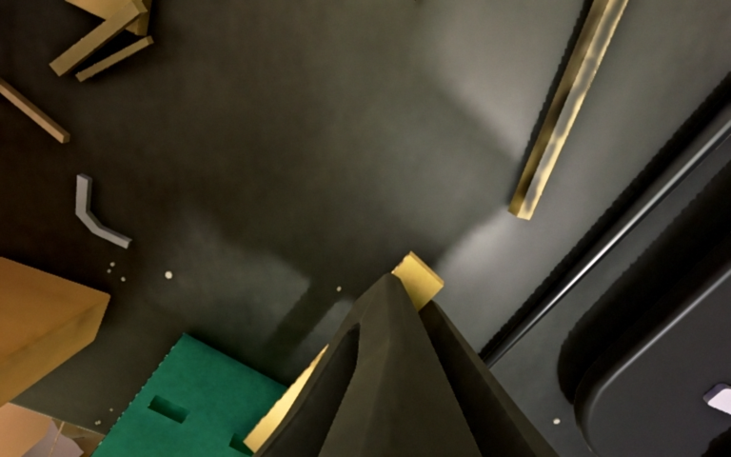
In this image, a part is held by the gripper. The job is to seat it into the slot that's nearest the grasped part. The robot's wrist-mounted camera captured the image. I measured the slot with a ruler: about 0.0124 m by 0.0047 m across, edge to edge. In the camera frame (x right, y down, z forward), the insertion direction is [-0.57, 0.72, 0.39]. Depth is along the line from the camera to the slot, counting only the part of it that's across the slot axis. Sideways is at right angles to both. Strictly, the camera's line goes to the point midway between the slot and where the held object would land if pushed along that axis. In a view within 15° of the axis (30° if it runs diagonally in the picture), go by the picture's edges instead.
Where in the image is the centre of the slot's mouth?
(247, 447)

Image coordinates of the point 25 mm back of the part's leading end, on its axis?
(295, 409)

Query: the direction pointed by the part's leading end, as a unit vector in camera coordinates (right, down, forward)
[-0.59, 0.72, 0.37]

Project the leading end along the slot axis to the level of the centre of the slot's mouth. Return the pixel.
(253, 453)

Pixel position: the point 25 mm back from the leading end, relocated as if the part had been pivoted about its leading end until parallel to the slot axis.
(294, 410)

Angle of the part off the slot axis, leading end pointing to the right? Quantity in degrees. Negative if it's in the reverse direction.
0

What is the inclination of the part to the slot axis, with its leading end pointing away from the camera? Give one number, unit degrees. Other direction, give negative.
-1

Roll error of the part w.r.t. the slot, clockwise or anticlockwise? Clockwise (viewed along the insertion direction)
Clockwise

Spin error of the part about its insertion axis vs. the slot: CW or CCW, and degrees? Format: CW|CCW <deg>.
CW 16
